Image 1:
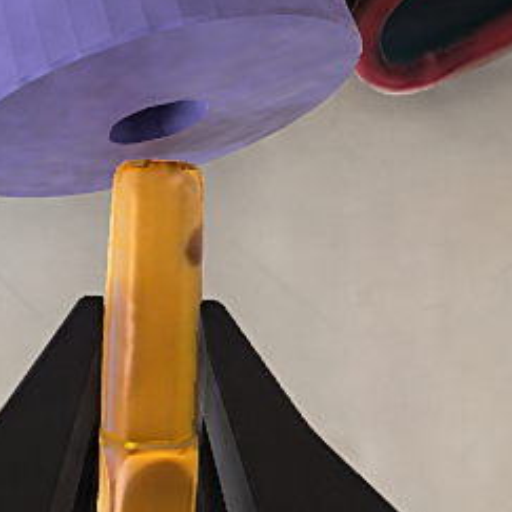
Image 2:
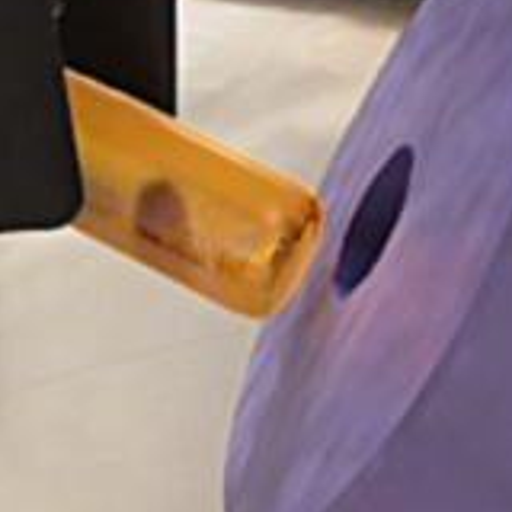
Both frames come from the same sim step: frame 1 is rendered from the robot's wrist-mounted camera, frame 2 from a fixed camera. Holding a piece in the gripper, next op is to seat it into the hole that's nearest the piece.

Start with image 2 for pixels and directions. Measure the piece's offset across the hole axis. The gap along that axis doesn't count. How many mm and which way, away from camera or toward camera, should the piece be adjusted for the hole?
6.2 mm toward the camera.
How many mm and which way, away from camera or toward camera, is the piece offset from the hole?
6.2 mm away from the camera.
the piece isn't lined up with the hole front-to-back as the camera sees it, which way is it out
back, away from the camera
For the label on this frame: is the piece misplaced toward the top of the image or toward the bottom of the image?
Bottom
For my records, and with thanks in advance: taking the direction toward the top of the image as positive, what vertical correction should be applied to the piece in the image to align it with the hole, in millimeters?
+5.7 mm
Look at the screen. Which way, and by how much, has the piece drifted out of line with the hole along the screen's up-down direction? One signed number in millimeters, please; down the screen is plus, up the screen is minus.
+5.7 mm
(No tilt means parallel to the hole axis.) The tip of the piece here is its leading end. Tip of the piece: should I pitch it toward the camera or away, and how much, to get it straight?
Away, 23.4°
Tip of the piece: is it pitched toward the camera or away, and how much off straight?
Toward, 23.4°
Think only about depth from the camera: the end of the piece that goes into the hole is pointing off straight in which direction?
Toward the camera
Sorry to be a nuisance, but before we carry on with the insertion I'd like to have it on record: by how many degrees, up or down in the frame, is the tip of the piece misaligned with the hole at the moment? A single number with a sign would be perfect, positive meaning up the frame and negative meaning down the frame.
-1.9°
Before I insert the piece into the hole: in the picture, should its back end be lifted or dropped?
Dropped
